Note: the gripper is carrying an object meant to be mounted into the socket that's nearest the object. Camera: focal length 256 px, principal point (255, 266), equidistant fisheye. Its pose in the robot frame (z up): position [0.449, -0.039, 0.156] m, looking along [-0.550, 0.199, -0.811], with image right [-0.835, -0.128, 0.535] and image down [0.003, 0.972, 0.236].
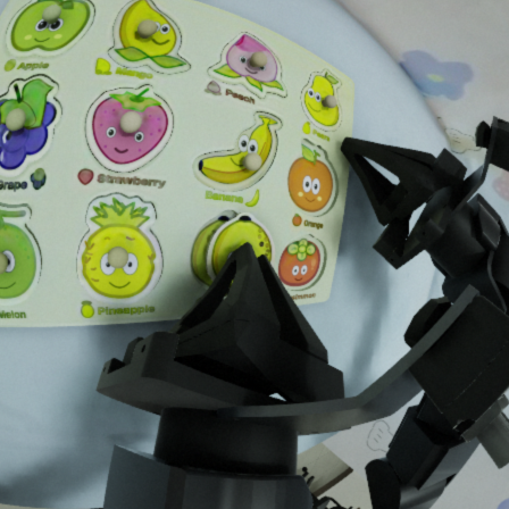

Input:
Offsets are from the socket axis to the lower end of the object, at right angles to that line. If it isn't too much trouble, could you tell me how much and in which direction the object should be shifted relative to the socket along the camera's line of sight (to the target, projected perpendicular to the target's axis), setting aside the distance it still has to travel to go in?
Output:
9.0 mm toward the camera
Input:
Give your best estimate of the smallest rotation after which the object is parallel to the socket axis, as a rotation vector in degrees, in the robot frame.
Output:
[-3, -6, 0]
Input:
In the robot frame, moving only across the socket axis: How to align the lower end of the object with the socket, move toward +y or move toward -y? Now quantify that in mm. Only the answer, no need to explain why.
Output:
0.1 mm -y
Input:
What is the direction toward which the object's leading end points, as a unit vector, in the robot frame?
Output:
[-0.10, 0.05, -0.99]
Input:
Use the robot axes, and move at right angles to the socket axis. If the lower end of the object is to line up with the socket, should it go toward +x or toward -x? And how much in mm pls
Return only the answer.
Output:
9.5 mm +x
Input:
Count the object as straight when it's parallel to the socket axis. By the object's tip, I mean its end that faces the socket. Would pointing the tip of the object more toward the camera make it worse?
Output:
No
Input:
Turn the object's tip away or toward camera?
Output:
toward
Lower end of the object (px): (240, 256)
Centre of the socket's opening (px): (225, 255)
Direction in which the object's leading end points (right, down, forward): [-0.45, -0.19, 0.87]
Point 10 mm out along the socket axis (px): (232, 258)
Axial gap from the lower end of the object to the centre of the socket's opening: 3.8 mm
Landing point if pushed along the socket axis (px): (237, 255)
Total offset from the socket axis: 9.5 mm
